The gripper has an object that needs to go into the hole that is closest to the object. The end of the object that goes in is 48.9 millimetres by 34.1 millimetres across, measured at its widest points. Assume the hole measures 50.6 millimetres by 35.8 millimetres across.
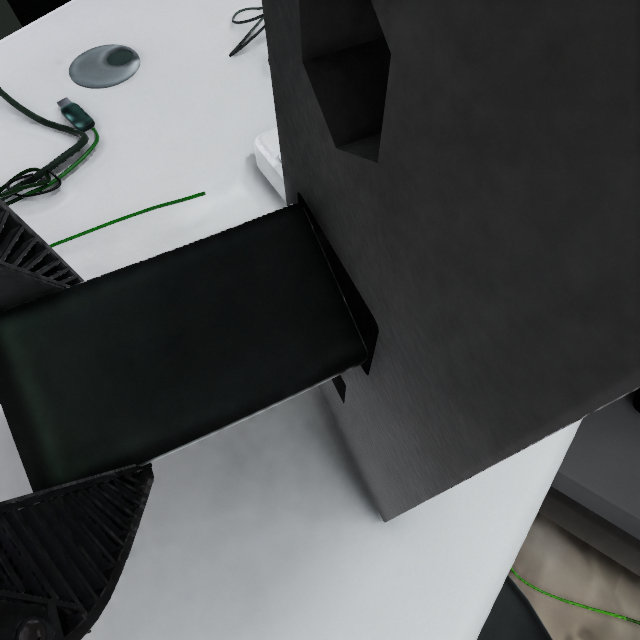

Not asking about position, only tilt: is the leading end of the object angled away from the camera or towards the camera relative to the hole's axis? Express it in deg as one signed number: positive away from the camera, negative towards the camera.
0
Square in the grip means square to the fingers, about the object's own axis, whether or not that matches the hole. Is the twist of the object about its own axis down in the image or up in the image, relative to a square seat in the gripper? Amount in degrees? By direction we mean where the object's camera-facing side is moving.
8° down
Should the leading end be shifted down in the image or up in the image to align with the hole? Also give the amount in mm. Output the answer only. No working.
0.2 mm up
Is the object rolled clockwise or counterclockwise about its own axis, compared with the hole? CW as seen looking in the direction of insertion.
Clockwise
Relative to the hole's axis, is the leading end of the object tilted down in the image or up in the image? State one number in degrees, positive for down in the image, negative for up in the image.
0
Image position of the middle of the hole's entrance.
(333, 286)
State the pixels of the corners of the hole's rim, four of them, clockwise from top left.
(296, 187), (379, 327), (368, 379), (303, 260)
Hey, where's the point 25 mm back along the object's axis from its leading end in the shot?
(253, 320)
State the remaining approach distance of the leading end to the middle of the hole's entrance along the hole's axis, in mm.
1.1 mm
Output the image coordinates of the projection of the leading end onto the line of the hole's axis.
(330, 288)
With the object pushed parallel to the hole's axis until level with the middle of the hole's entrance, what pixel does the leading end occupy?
(331, 288)
